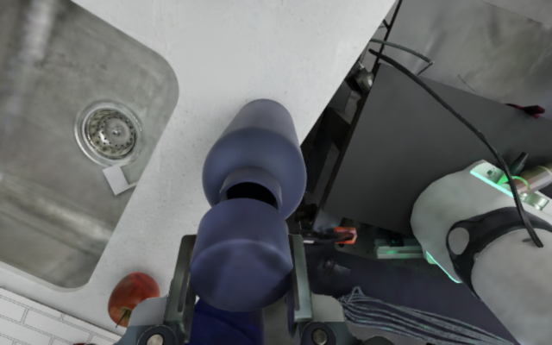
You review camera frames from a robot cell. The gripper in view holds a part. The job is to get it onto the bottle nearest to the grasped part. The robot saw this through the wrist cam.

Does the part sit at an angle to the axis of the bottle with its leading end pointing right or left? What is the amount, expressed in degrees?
Left, 6°
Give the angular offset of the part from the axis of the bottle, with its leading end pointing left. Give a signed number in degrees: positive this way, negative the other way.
6
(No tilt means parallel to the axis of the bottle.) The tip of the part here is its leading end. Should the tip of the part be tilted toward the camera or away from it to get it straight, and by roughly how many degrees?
Away from the camera, 11°
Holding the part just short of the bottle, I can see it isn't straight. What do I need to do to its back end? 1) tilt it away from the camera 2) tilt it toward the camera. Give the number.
2
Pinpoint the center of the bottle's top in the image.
(248, 209)
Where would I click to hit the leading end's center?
(243, 233)
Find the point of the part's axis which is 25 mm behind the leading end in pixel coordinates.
(241, 275)
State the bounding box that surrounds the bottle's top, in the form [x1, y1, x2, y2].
[215, 178, 281, 237]
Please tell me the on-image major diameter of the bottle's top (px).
67 px
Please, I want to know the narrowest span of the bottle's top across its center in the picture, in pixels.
59 px
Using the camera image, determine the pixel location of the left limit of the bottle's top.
(215, 203)
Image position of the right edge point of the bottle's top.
(281, 215)
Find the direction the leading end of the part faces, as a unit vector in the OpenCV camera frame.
[-0.06, -0.52, 0.85]
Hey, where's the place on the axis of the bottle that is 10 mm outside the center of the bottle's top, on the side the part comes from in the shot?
(247, 218)
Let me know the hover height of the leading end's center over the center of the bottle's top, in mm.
24.9 mm
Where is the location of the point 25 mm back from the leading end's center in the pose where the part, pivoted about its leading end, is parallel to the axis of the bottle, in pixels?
(237, 266)
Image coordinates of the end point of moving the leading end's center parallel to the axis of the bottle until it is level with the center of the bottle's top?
(248, 209)
